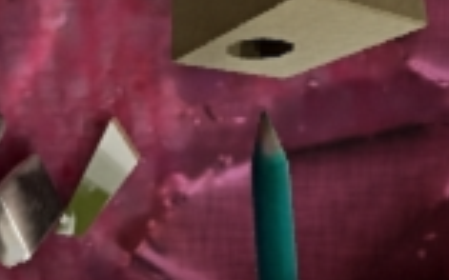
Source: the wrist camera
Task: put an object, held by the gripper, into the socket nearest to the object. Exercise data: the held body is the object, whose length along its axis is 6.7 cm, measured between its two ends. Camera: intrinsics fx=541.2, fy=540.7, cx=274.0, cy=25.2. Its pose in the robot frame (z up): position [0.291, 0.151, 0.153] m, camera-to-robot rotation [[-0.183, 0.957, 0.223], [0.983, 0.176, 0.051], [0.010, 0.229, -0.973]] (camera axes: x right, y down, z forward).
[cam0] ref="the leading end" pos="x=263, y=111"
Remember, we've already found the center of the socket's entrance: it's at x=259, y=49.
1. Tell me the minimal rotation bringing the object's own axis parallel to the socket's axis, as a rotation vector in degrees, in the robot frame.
[1, -3, -1]
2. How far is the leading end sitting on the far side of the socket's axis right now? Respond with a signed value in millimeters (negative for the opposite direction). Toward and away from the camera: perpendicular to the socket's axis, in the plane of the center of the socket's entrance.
+8
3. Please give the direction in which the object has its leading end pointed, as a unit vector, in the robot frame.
[-0.84, -0.23, -0.50]
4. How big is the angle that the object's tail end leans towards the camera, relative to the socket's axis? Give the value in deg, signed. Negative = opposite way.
-3.1
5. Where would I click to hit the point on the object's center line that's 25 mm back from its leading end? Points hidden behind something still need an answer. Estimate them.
x=274, y=260
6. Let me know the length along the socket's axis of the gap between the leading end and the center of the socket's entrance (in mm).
10 mm
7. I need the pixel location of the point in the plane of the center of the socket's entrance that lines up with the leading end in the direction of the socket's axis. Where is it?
x=261, y=61
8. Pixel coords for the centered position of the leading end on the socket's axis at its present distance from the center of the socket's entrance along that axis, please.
x=262, y=103
